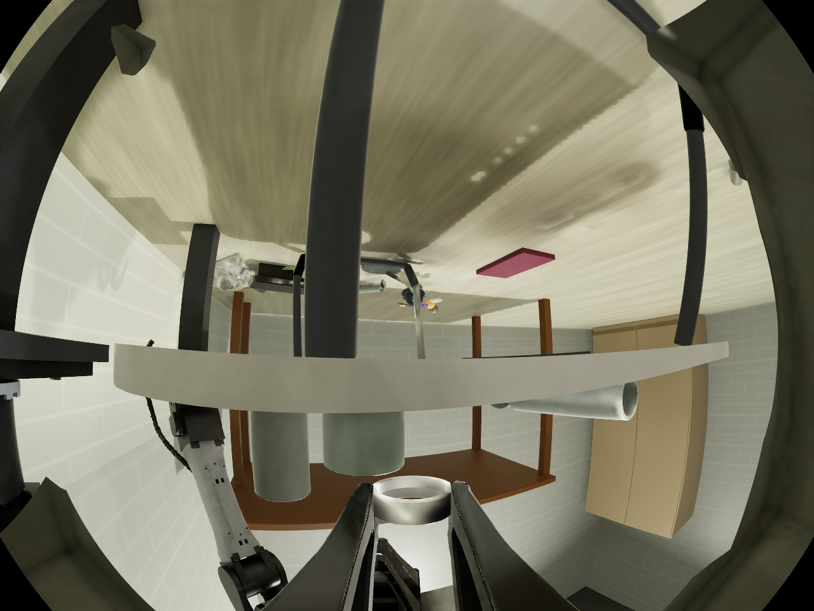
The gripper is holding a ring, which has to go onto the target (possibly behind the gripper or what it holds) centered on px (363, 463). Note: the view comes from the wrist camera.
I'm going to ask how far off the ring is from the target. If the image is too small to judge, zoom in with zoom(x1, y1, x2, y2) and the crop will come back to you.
zoom(200, 271, 540, 611)
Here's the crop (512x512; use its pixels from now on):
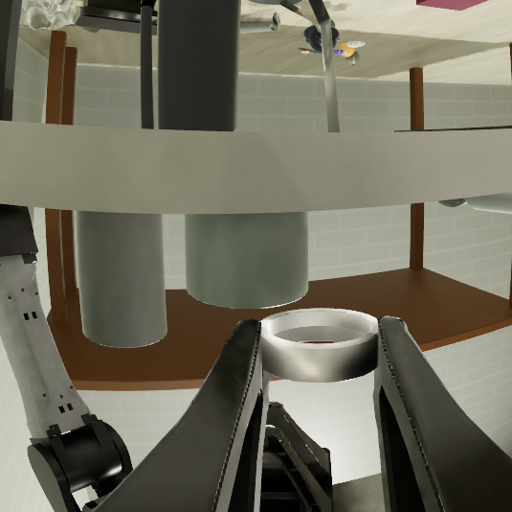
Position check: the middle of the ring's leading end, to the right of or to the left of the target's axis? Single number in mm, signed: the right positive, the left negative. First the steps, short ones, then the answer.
Leading end at (319, 325), target at (247, 289)
Gap along the axis ≈ 6.8 mm
Pushed straight on, it lands at (319, 295)
Its miss has a component of 72.5 px to the right
Scale that way ≈ 4.8 px/mm
Offset = 72.5 / 4.8 = 15.1 mm
Answer: 15.1
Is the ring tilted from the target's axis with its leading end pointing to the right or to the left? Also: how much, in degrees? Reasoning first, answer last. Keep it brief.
Leading end at (319, 325)
10 mm back along its center line: (319, 367)
If it were straight, that would be at (319, 366)
The difference has a component of 0.3 px to the right
At about 4.73 px/mm, that's 0.3 / 4.73 = 0.1 mm
Its tail end leans asin(0.1 / 10) = 1° that way, so its leading end points to the left
Answer: left, 1 degree
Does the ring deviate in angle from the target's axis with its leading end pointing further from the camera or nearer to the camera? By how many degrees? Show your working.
Leading end at (319, 325)
10 mm back along its center line: (319, 367)
If it were straight, that would be at (319, 366)
The difference has a component of 1.2 px nearer to the camera
At about 2.05 px/mm, that's 1.2 / 2.05 = 0.6 mm
Its tail end leans asin(0.6 / 10) = 3° that way, so its leading end points further from the camera
Answer: further, 3 degrees
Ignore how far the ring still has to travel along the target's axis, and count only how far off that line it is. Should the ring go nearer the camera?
No
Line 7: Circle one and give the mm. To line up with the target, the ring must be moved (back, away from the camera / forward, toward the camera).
Back, away from the camera, 4.4 mm
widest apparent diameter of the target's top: 122 px
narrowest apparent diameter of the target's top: 37 px
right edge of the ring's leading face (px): (381, 321)
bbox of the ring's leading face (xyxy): [256, 307, 382, 347]
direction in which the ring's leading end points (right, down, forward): [-0.01, -0.97, 0.23]
